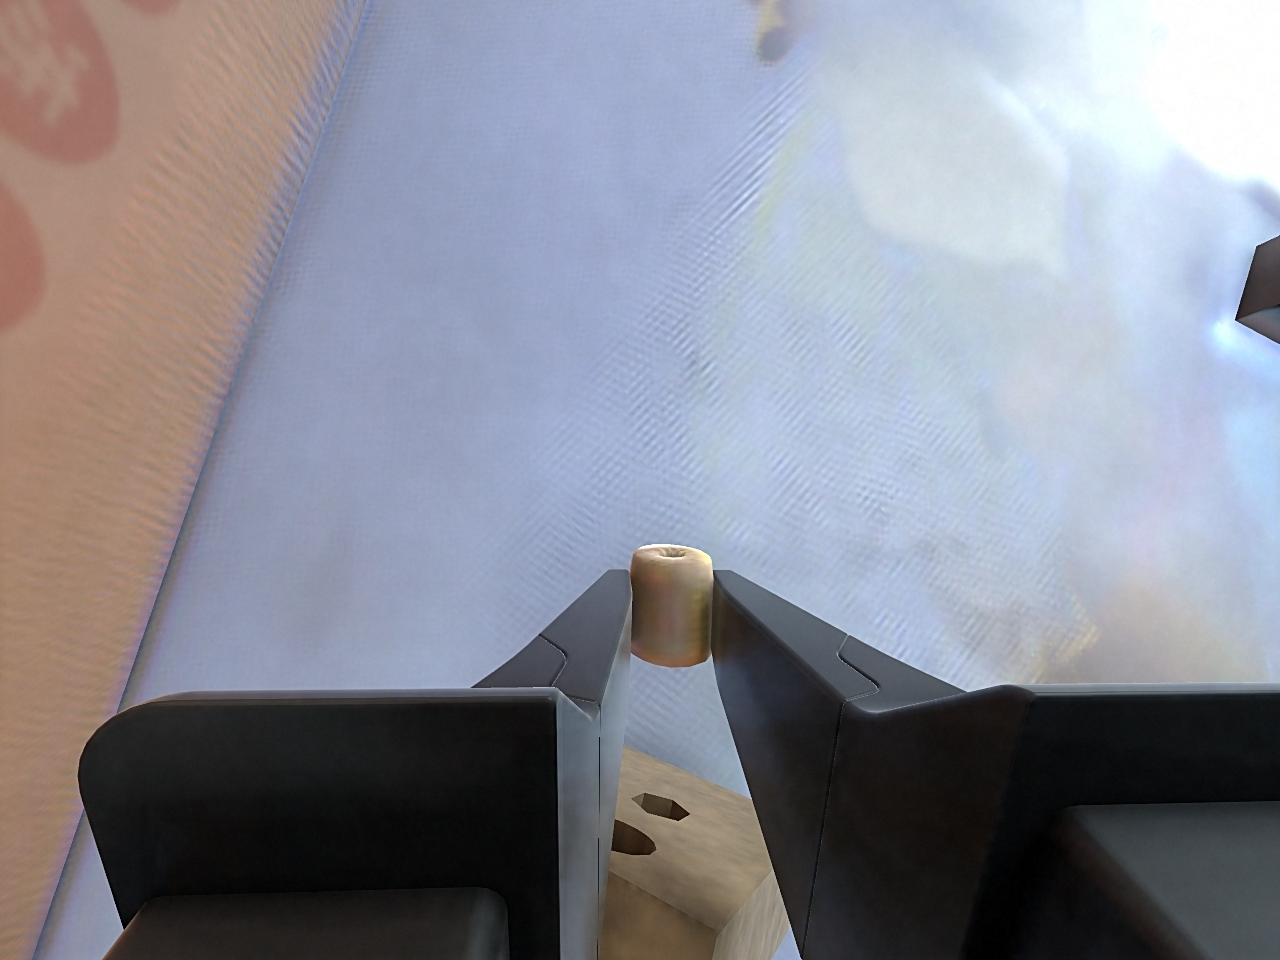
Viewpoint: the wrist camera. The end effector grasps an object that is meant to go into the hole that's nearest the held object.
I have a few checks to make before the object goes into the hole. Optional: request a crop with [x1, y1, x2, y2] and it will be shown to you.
[420, 490, 870, 940]
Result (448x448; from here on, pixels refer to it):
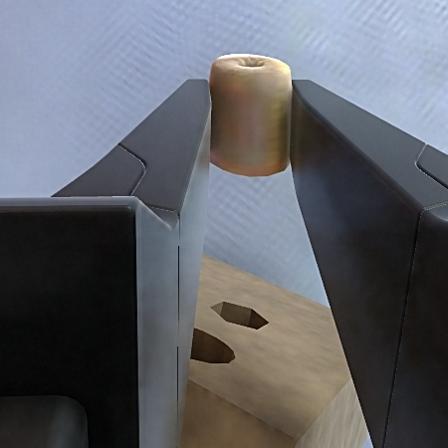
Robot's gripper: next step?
Swing the object's back end 10 degrees to the right and 26 degrees away from the viewer, pivoting on its leading end. Move the object 2 mm to the left and 1 mm toward the viewer. Then push it straight in.
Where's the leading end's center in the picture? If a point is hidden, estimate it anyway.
(246, 159)
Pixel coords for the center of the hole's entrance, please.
(188, 340)
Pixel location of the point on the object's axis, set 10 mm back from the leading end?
(248, 111)
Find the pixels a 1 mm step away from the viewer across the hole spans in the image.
2.3
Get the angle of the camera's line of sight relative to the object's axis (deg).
59
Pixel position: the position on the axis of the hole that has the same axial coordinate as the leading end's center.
(233, 156)
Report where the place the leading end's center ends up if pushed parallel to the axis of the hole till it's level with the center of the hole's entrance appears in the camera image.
(202, 343)
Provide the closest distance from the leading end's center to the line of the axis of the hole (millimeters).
3
